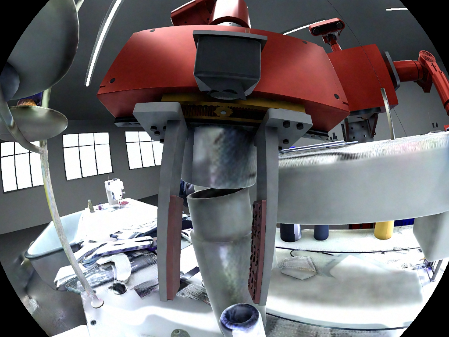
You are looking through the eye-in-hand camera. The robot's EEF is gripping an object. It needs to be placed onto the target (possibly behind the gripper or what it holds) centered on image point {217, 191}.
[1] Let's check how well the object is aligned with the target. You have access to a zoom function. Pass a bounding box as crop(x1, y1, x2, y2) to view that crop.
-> crop(170, 110, 290, 230)
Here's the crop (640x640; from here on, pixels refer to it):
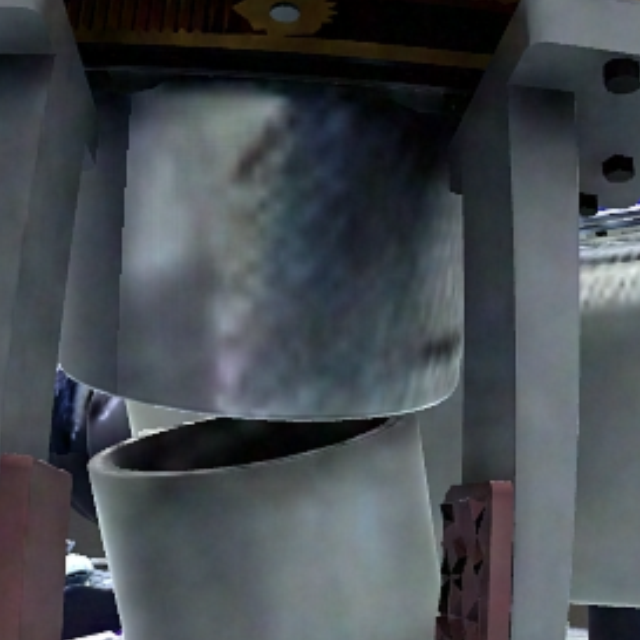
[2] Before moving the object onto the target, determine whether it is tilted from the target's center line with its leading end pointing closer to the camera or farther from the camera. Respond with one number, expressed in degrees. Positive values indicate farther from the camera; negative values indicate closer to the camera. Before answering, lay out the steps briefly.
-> If it were straight, the object would be seen about 84° from end-on
It's seen about 78° from end-on
Its top leans 84 - 78 = 6° closer to the camera, so its leading end points farther from the camera
Answer: 6
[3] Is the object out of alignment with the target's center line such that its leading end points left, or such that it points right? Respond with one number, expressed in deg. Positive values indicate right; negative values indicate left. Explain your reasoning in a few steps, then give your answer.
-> Leading end at (257, 366)
30 mm back along its center line: (269, 176)
If it were straight, that would be at (225, 179)
The difference has a component of 42.4 px right
At about 6.38 px/mm, that's 42.4 / 6.38 = 6.6 mm
Its top leans asin(6.6 / 30) = 13° that way, so its leading end points left
Answer: -13
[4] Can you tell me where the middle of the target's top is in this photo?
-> (251, 434)
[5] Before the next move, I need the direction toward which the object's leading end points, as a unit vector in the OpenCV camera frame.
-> [-0.07, 0.99, 0.15]
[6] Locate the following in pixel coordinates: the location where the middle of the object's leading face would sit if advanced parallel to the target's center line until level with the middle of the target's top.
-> (268, 432)
